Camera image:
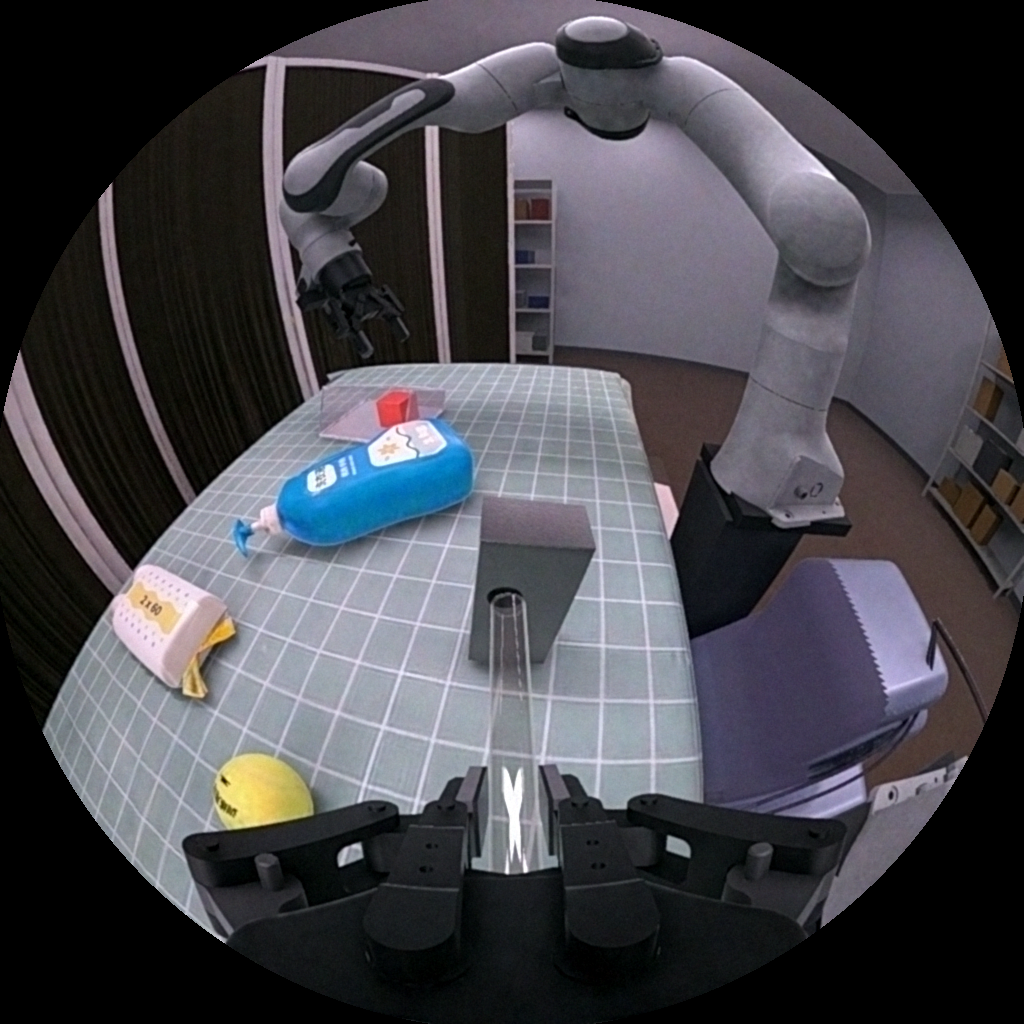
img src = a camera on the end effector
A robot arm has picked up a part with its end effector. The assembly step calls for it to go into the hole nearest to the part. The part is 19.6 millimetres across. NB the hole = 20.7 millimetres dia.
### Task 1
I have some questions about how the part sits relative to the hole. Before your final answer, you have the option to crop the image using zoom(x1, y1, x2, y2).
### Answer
zoom(430, 540, 590, 700)
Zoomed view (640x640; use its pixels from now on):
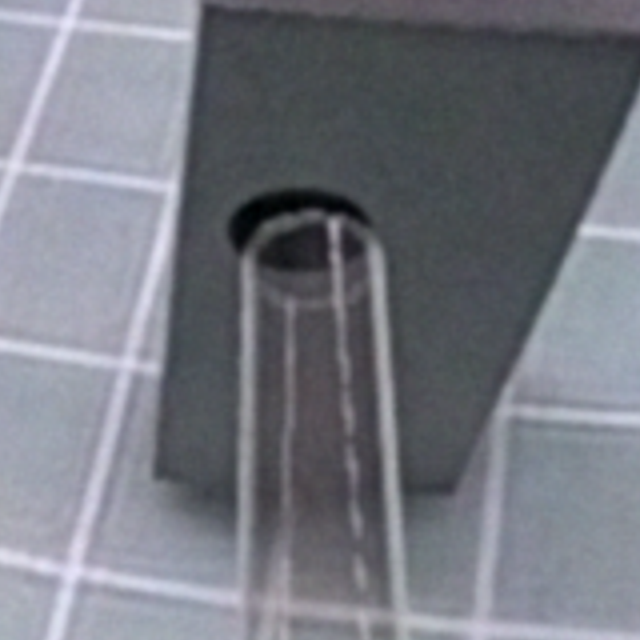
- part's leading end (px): [313, 259]
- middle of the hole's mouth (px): [299, 232]
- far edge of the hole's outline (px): [300, 272]
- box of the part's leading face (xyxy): [243, 211, 383, 304]
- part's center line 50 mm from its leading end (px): [321, 570]
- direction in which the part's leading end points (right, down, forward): [-0.03, -0.55, 0.84]
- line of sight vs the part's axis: 48 deg
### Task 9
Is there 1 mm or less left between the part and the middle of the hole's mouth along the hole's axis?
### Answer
no
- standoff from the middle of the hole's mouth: 4.7 mm
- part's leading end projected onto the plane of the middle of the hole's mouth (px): [313, 232]
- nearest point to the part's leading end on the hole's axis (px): [299, 259]
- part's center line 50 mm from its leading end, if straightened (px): [317, 591]
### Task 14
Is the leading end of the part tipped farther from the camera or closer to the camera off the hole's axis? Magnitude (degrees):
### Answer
farther, 7 deg
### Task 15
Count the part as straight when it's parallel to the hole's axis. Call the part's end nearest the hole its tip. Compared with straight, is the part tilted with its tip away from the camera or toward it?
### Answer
It's tilted with its tip away from the camera.
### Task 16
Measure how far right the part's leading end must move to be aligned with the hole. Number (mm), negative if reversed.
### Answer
-1.9
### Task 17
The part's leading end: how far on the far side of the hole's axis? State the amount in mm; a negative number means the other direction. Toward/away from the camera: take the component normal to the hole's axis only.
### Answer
0.2
